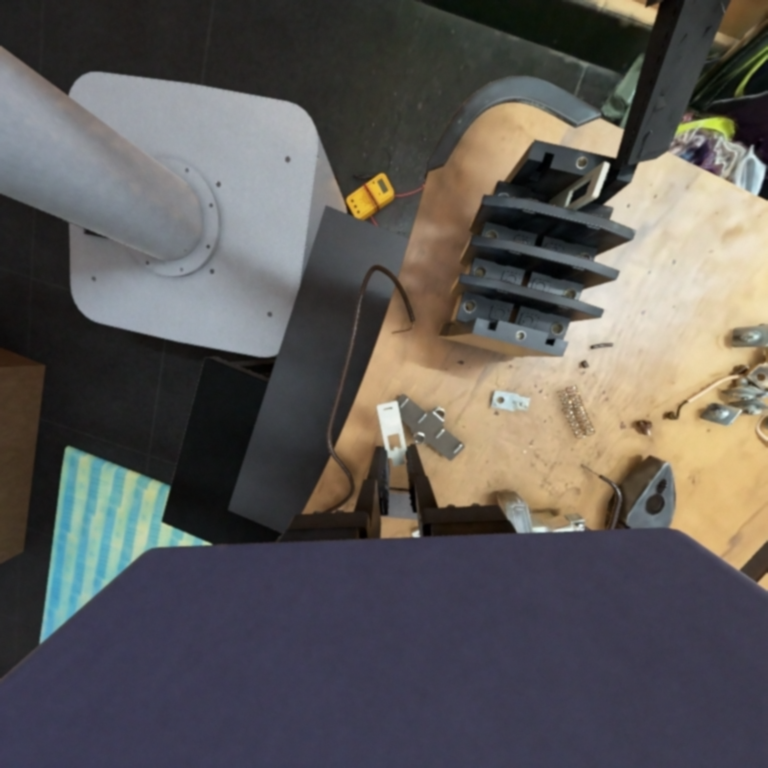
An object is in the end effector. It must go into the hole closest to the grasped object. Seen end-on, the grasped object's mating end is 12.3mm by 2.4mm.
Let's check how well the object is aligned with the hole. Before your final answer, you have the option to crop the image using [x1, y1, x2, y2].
[340, 380, 470, 510]
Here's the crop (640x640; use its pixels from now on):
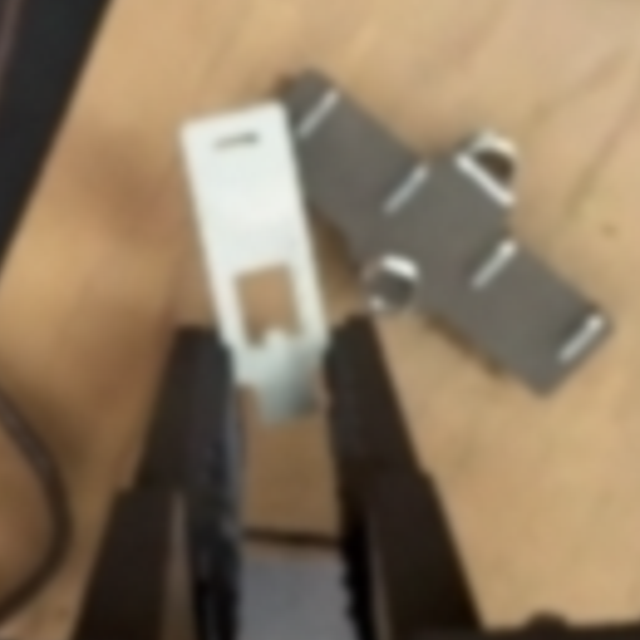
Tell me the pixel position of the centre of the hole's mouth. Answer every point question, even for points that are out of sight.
(287, 537)
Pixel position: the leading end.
(289, 416)
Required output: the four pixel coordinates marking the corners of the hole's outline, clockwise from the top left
(234, 525), (341, 535), (342, 550), (233, 540)
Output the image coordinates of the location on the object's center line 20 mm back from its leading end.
(259, 265)
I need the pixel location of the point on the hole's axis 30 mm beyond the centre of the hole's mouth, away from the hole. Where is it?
(301, 301)
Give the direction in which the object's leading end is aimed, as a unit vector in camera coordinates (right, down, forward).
[0.19, 0.97, 0.15]
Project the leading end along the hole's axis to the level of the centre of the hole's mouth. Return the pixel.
(283, 511)
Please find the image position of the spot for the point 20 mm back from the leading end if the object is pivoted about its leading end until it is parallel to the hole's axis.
(298, 262)
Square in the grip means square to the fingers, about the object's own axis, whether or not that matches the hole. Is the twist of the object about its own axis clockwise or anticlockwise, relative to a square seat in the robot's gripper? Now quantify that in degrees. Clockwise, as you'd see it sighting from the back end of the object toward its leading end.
10 deg anticlockwise
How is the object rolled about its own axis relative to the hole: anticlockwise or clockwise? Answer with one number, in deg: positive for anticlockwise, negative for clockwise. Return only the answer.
11
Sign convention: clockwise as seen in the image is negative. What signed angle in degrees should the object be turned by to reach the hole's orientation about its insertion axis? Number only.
-11
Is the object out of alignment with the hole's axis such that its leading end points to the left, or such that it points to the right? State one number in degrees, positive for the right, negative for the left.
13
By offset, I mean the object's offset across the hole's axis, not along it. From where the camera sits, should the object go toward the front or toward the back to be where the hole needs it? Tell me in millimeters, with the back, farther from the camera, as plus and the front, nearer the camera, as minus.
-5.5 mm
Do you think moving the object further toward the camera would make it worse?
No
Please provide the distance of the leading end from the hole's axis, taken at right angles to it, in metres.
0.0055
